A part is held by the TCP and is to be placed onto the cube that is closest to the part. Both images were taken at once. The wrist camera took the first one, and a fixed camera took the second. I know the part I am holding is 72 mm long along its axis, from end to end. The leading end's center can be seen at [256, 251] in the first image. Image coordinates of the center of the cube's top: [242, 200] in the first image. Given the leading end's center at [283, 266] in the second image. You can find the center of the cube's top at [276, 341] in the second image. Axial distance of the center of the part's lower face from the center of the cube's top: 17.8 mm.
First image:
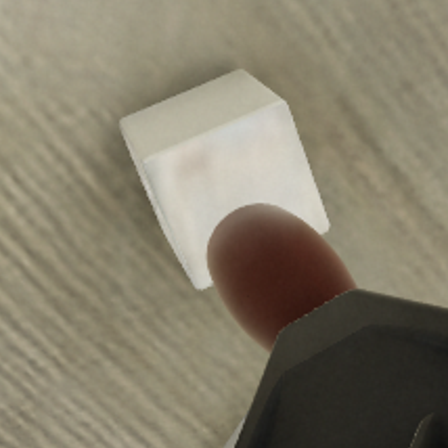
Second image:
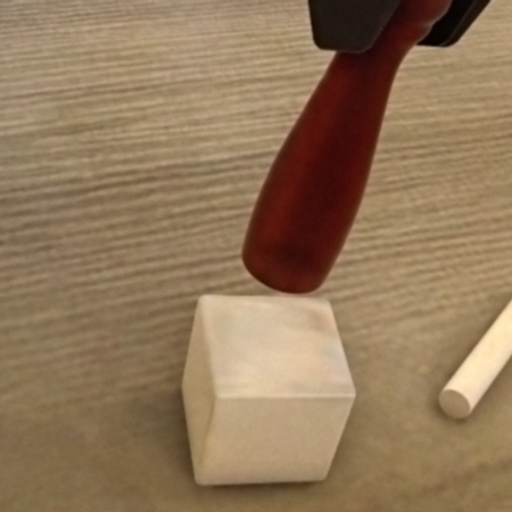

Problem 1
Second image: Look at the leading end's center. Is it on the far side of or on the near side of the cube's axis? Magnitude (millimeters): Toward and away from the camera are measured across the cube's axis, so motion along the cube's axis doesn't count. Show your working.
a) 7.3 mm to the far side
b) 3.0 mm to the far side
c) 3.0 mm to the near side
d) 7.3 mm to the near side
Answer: The second image: leading end at [283, 266], cube at [276, 341]
The first image: leading end at [256, 251], cube at [242, 200]
Let g be the gap along the axis, d the offset away from the second image's camera, and s the offset to the right in the second image
s ≈ -2.4 mm
In the second image it looks 14.8 mm out along the axis: 0.72 g + 0.69 d = 14.8
In the first image it looks 8.3 mm out along the axis: 0.46 g - 0.52 d - 0.72 s = 8.3
Solving: g = 17.7 mm, d = 3.0 mm
So: b
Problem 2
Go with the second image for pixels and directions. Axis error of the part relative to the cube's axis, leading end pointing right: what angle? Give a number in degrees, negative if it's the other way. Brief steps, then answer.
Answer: Leading end at [283, 266]
30 mm back along its center line: [331, 143]
If it were straight, that would be at [313, 143]
The difference has a component of 17.9 px right
At about 5.5 px/mm, that's 17.9 / 5.5 = 3.3 mm
Its back end leans asin(3.3 / 30) = 6° that way, so its leading end points left
So: -6
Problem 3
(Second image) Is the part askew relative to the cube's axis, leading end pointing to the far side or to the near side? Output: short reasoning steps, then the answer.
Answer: If it were straight, the part would be seen about 50° from end-on
It's seen about 54° from end-on
Its back end leans 54 - 50 = 4° to the far side, so its leading end points to the near side
So: near side
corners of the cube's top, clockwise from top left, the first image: [142, 164], [288, 100], [333, 231], [198, 294]
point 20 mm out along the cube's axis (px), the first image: [276, 242]
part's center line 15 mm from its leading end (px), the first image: [279, 280]
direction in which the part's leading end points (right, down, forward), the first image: [-0.29, -0.05, 0.95]
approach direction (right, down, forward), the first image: [-0.35, -0.16, 0.92]
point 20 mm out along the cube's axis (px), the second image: [294, 269]
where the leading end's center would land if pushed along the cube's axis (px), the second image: [267, 329]
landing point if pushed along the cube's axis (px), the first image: [227, 213]
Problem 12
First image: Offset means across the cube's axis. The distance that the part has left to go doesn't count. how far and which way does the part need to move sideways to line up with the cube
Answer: 2.9 mm right
